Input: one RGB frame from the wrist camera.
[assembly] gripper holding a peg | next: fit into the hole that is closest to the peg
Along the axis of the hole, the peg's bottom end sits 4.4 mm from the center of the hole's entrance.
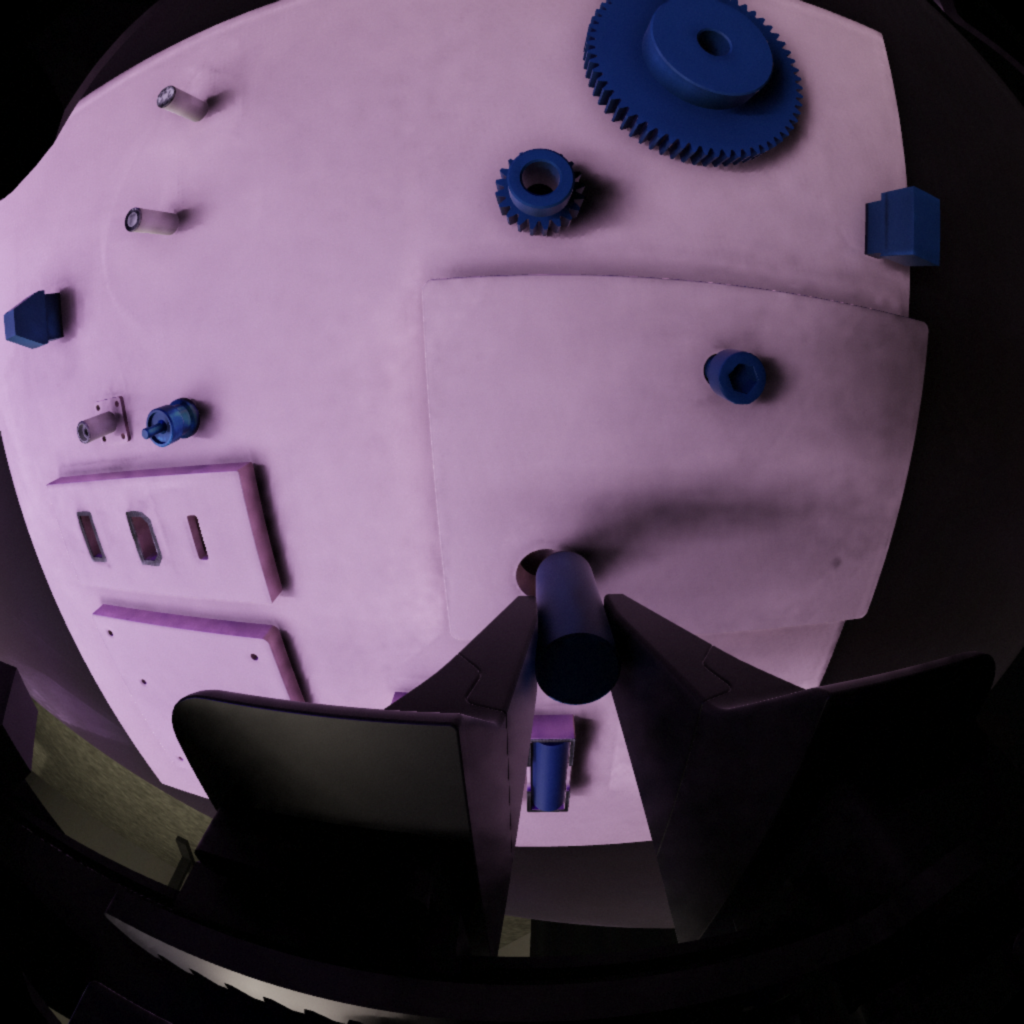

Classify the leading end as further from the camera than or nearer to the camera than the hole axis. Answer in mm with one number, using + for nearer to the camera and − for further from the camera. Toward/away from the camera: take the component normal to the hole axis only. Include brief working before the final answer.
Leading end at (564, 577), hole at (546, 575)
Gap along the axis ≈ 4.4 mm
Pushed straight in, it lands at (563, 569)
Its miss has a component of 5.0 px nearer to the camera
Scale that way ≈ 2.99 px/mm
Offset = 5.0 / 2.99 = 1.7 mm
=> 1.7

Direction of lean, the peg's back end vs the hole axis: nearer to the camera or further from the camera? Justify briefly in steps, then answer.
If it were straight, the peg would be seen about 31° from end-on
It's seen about 21° from end-on
Its back end leans 31 - 21 = 10° nearer to the camera, so its leading end points further from the camera
=> nearer

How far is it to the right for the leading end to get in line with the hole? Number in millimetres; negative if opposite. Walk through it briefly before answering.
Leading end at (564, 577), hole at (546, 575)
Gap along the axis ≈ 4.4 mm
Pushed straight in, it lands at (563, 569)
Its miss has a component of 17.5 px to the right
Scale that way ≈ 3.48 px/mm
Offset = 17.5 / 3.48 = 5.0 mm
=> -5.0
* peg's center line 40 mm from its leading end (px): (574, 647)
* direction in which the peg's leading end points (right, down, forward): [0.05, -0.22, 0.97]
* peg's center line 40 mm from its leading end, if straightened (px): (574, 675)
